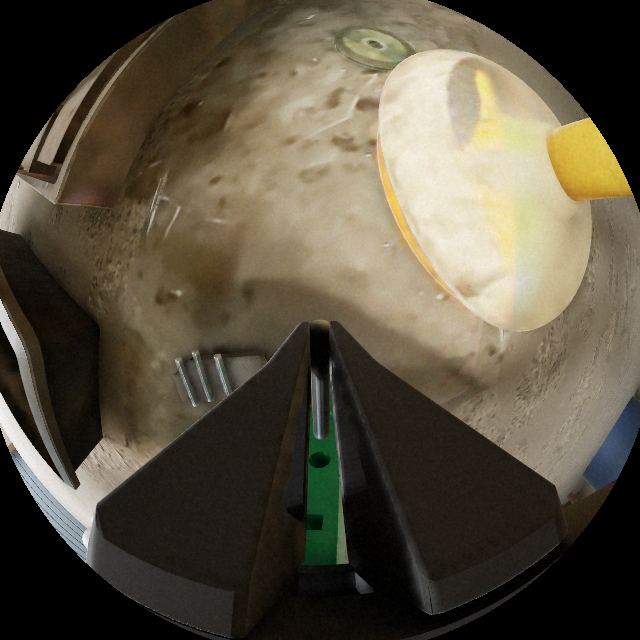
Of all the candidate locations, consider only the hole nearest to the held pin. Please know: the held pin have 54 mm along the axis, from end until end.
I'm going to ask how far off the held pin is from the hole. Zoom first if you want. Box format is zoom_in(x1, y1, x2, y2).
zoom_in(230, 370, 380, 520)
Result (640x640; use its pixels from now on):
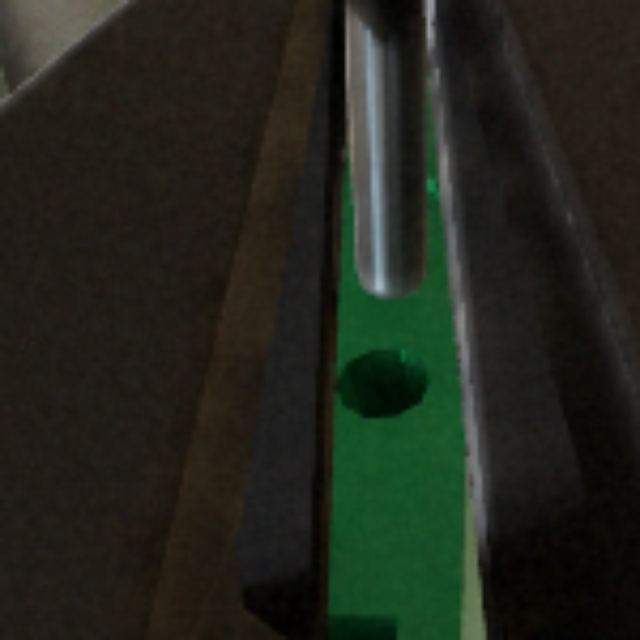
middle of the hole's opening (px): x=382, y=382
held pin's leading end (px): x=392, y=281
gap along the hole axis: 0.0210 m
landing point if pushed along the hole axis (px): x=415, y=400

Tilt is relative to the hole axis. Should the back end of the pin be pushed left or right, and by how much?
Left, 6°

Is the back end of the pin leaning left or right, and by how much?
Right, 6°

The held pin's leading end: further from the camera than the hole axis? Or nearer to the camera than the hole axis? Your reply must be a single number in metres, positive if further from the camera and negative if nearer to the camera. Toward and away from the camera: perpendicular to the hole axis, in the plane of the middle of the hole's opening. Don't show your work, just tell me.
-0.0039

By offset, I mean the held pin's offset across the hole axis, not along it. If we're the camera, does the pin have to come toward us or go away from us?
away from us
